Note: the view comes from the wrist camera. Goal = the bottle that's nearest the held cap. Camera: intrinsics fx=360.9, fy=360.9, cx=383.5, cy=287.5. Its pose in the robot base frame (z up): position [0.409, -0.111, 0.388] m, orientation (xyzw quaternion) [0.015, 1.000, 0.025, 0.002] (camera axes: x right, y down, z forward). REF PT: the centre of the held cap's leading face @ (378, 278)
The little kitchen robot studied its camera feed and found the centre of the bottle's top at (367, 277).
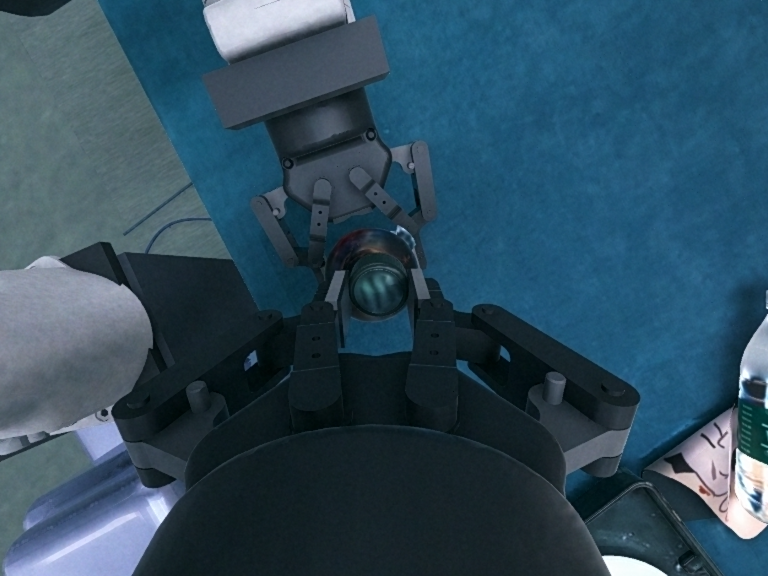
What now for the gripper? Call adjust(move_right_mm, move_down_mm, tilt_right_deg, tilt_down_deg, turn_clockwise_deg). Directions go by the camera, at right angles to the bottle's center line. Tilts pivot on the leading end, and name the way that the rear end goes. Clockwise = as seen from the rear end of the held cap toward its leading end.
adjust(-6.3, -0.4, -1, -23, 0)
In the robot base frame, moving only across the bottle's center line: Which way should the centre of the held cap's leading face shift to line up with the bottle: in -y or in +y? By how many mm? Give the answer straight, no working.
-y, 0.6 mm
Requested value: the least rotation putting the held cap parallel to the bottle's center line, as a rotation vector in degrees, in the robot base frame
[23, 0, 0]
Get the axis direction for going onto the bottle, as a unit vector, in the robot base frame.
[0.00, 0.00, -1.00]
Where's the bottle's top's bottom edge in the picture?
(367, 300)
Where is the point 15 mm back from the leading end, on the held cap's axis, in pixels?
(378, 291)
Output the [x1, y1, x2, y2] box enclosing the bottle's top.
[344, 254, 390, 299]
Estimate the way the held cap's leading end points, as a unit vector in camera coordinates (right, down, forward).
[-0.01, -0.43, 0.90]
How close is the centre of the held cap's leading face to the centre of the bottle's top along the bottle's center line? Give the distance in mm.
Can't tell exactly from nearly end-on: about 4 to 25 mm. A side view would settle it.
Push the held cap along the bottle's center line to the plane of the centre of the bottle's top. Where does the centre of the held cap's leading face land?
(379, 277)
